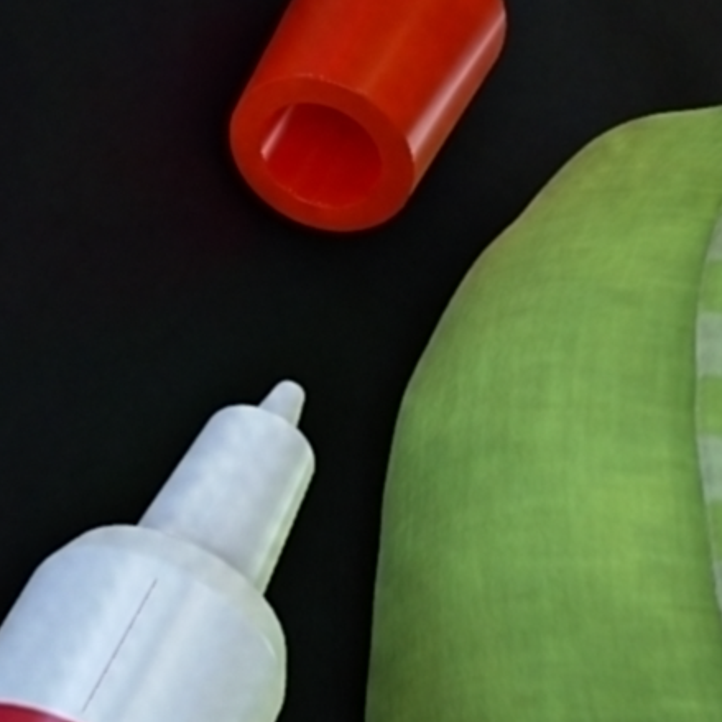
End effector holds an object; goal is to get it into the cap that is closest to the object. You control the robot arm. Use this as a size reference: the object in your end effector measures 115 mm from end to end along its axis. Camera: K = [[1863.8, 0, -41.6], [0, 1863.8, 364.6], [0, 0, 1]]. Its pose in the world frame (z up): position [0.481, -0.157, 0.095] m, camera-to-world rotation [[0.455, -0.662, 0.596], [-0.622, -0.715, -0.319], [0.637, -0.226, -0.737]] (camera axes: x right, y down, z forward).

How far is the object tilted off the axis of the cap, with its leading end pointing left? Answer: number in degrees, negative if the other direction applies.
-0.7
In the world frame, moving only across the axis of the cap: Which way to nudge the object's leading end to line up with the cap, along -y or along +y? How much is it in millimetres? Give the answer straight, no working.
+y, 4 mm
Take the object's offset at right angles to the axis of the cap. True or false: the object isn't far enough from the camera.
True
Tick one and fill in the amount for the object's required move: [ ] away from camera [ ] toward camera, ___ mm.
Away from camera, 3 mm
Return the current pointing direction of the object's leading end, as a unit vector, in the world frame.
[1.00, -0.02, -0.01]
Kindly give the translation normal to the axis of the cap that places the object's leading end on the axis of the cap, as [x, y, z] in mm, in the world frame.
[0.0, 4.0, -6.4]
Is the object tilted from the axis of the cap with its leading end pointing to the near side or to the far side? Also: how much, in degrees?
far side, 1.0°
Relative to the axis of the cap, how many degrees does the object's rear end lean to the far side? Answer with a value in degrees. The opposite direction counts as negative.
-1.0
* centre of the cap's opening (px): (319, 156)
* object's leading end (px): (292, 389)
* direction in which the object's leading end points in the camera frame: [0.46, -0.65, 0.61]
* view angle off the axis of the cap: 42.4°
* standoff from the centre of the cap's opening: 27 mm
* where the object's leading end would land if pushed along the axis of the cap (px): (407, 169)
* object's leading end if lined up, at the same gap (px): (196, 370)
